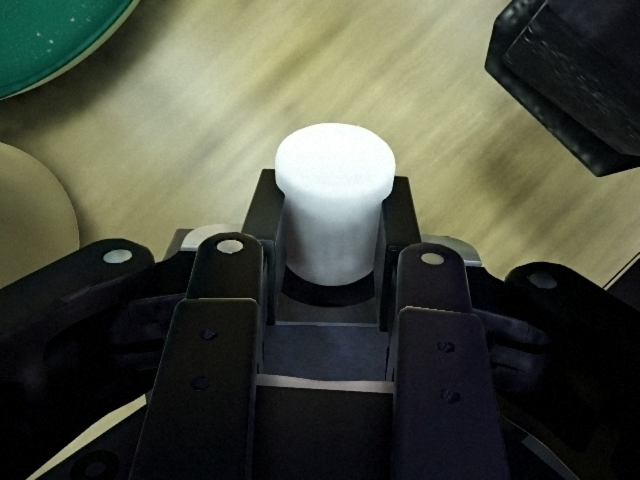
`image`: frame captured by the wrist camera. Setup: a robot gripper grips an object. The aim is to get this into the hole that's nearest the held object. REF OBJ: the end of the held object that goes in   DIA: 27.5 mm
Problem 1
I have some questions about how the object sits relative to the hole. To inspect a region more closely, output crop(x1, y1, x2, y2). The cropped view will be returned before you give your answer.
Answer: crop(210, 70, 480, 340)
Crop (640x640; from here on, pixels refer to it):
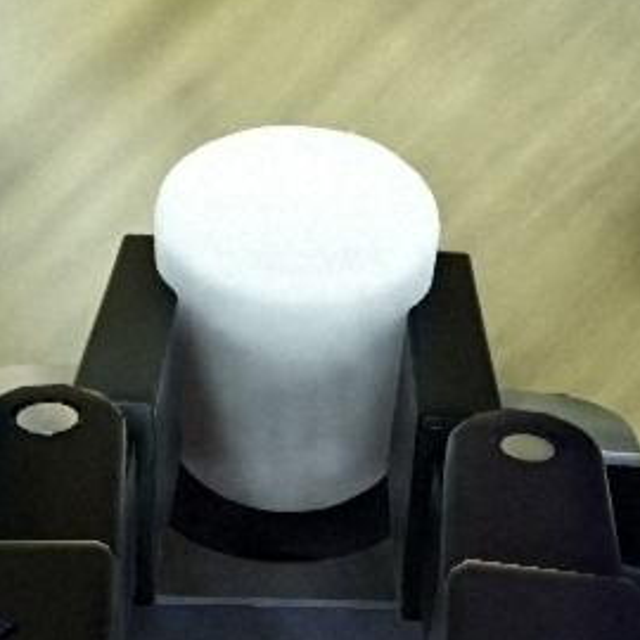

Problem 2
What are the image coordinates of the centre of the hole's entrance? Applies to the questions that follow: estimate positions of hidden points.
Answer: (280, 484)

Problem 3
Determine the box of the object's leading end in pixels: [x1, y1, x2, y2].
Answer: [168, 353, 400, 520]

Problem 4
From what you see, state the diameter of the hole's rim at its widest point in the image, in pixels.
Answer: 270 px

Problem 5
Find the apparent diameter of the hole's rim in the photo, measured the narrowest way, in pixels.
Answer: 142 px

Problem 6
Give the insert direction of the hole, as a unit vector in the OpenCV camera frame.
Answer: [-0.03, 0.88, 0.48]

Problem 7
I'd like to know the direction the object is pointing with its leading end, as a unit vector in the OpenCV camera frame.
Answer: [-0.02, 0.71, 0.70]

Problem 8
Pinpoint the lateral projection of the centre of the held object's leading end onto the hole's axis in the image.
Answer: (282, 452)

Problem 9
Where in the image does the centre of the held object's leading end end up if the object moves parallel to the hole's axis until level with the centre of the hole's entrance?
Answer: (283, 463)

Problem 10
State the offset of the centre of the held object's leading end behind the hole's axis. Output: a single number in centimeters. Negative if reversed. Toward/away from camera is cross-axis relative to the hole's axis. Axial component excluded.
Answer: 0.46

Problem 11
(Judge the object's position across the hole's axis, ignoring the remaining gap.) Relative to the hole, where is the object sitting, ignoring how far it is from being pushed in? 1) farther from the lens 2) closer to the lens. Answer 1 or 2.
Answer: 1

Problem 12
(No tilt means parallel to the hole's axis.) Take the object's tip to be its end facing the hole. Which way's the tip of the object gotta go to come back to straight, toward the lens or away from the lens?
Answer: Toward

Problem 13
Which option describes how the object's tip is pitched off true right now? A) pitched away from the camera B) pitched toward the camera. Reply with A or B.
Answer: A

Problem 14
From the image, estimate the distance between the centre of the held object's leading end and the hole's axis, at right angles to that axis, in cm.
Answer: 0.46 cm
